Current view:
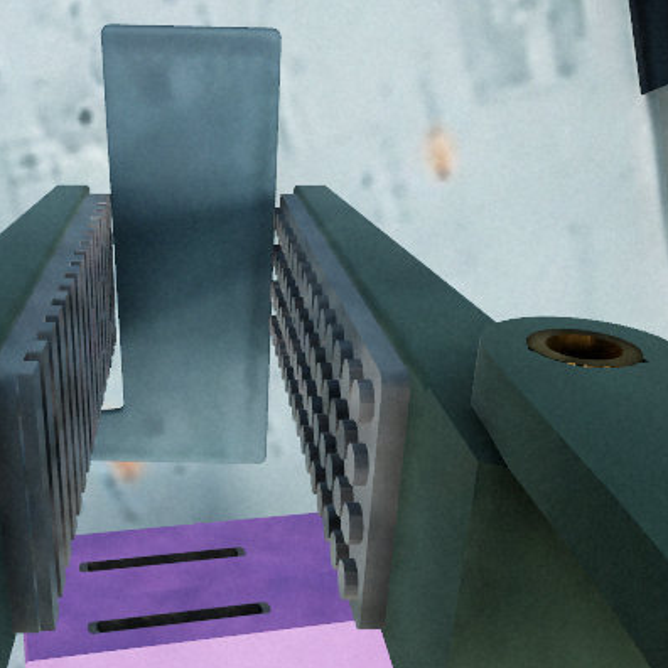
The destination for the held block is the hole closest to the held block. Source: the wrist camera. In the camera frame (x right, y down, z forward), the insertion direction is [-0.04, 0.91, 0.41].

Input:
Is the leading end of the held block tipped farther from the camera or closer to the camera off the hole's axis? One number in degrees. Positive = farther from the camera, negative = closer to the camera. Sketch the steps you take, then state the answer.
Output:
If it were straight, the held block would be seen about 61° from end-on
It's seen about 58° from end-on
Its back end leans 61 - 58 = 3° closer to the camera, so its leading end points farther from the camera
Final answer: 3
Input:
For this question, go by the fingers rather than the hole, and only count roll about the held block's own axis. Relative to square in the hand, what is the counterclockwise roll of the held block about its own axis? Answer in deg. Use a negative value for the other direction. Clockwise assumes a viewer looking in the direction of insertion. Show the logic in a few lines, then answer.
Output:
Across its leading end, its midline runs from (88, 459) to (263, 464)
Square in the fingers, that would run from (88, 460) to (263, 463)
So it's rolled about 1° clockwise
Final answer: -1
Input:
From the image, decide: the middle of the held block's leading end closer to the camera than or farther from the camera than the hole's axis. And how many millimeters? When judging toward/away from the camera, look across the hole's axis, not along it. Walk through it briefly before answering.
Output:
Leading end at (176, 461), hole at (181, 617)
Gap along the axis ≈ 32.7 mm
Pushed straight in, it lands at (172, 623)
Its miss has a component of 5.9 px closer to the camera
Scale that way ≈ 3.71 px/mm
Offset = 5.9 / 3.71 = 1.6 mm
Final answer: closer, 1.6 mm
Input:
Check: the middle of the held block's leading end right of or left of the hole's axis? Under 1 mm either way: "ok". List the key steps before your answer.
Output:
Leading end at (176, 461), hole at (181, 617)
Gap along the axis ≈ 32.7 mm
Pushed straight in, it lands at (172, 623)
Its miss has a component of 8.9 px left
Scale that way ≈ 5.61 px/mm
Offset = 8.9 / 5.61 = 1.6 mm
Final answer: left
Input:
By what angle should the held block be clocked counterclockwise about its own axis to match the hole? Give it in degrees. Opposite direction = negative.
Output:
12
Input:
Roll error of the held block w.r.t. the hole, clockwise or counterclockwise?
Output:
clockwise
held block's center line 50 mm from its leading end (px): (185, 146)
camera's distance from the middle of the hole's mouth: 15.8 cm
